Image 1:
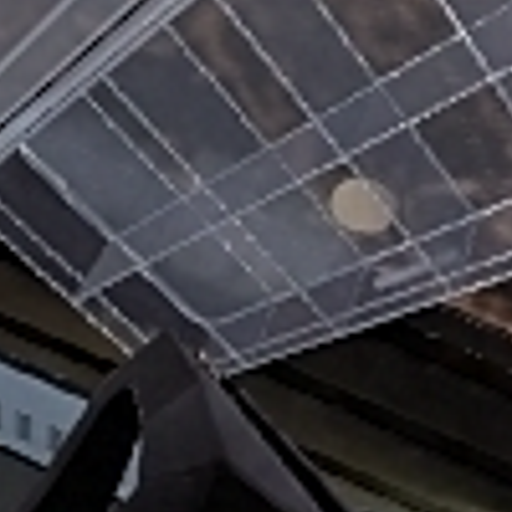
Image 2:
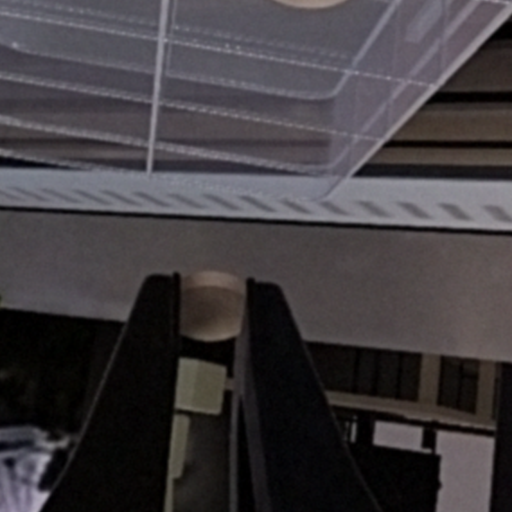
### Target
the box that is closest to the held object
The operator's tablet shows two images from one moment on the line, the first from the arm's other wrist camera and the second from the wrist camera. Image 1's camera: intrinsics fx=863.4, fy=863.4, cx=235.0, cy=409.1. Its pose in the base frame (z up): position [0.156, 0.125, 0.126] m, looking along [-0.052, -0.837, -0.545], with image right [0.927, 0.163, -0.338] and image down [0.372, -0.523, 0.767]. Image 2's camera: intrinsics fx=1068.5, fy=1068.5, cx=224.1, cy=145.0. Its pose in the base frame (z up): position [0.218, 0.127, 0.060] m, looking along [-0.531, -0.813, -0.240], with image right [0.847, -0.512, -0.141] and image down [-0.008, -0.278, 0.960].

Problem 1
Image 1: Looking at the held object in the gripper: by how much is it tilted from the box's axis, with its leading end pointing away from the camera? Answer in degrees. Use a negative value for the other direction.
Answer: 27.9

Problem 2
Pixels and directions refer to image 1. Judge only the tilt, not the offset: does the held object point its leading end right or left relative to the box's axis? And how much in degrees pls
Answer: 19.0° left

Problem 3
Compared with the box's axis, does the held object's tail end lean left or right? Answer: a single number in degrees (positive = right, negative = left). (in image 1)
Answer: 19.0

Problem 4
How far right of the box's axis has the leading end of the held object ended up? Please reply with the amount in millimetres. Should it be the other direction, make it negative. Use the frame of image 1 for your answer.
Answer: -3.7
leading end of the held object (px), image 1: (181,374)
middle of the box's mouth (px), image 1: (241,299)
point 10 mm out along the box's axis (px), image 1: (222,338)
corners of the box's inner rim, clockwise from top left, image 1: (146,265), (232,219), (338,334), (248,365)
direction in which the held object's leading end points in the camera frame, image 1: [-0.14, -0.58, 0.81]
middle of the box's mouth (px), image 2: (260,142)
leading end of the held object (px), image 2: (209,292)
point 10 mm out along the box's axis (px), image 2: (250,210)
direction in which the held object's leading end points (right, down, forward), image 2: [0.00, -0.69, 0.72]
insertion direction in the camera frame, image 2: [0.14, -0.96, 0.24]
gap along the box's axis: 22.1 mm
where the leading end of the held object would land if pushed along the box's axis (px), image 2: (232,138)
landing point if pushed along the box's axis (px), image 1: (225,285)
